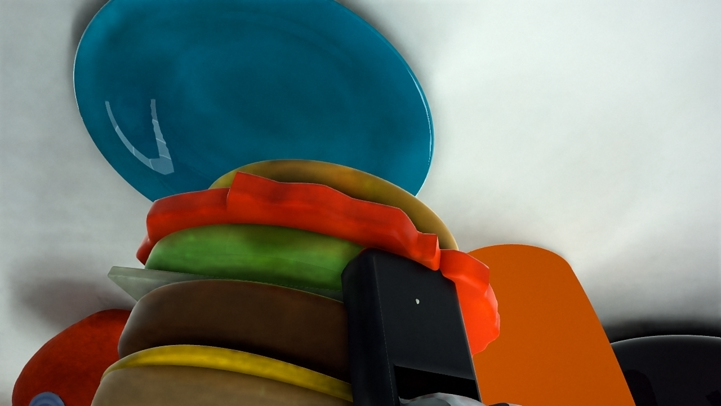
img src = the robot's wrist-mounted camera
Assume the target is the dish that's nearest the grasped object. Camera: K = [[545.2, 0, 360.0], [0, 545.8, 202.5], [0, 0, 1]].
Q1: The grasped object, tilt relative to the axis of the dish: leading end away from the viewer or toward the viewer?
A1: toward
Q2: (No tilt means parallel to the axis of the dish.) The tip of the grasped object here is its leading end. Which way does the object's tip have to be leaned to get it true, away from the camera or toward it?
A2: Away
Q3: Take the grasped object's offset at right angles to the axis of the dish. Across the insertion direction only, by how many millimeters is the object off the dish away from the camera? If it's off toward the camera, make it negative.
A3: -6.5 mm
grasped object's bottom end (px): (332, 237)
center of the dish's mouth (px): (257, 143)
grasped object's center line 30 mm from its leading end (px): (299, 356)
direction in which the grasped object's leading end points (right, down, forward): [0.19, -0.79, 0.58]
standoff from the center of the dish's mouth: 30.8 mm
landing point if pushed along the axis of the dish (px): (346, 147)
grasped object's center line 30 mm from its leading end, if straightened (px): (313, 355)
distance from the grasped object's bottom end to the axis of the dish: 25.0 mm
